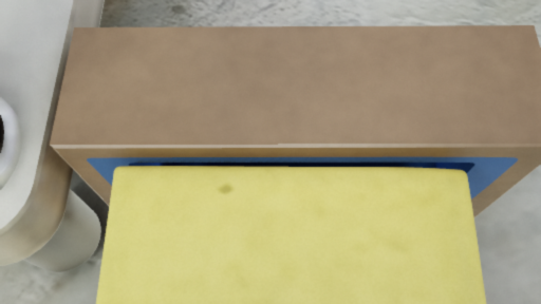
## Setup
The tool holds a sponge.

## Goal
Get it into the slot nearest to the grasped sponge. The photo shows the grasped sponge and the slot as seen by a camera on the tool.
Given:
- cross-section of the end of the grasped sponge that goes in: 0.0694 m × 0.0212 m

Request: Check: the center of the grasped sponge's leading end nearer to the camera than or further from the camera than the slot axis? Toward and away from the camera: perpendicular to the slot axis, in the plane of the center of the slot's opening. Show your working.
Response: Leading end at [288, 182], slot at [299, 183]
Gap along the axis ≈ 2.1 mm
Pushed straight in, it lands at [288, 173]
Its miss has a component of 10.1 px nearer to the camera
Scale that way ≈ 1.67 px/mm
Offset = 10.1 / 1.67 = 6.0 mm
=> nearer
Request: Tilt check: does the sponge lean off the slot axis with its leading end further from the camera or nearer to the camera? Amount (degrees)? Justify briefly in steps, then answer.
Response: If it were straight, the sponge would be seen about 69° from end-on
It's seen about 70° from end-on
Its tail end leans 70 - 69 = 1° further from the camera, so its leading end points nearer to the camera
=> 1° nearer
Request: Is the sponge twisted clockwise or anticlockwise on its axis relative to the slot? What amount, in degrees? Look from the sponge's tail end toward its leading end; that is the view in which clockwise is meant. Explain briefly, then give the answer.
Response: Across its leading end, its midline runs from [128, 182] to [449, 182]
Matched to the slot, that would run from [128, 181] to [449, 183]
So it's rolled about 0°
=> 0°
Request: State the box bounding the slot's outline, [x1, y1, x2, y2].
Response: [127, 161, 477, 200]
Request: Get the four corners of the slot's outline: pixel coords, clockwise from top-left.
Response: [127, 162], [477, 161], [441, 200], [153, 200]
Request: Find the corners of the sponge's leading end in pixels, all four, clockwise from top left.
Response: [114, 164], [467, 164], [436, 198], [141, 197]
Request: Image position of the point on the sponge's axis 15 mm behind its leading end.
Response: [288, 252]
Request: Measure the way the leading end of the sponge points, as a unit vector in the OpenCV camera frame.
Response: [0.01, -0.92, 0.40]
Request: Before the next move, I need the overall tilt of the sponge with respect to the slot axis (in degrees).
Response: 1
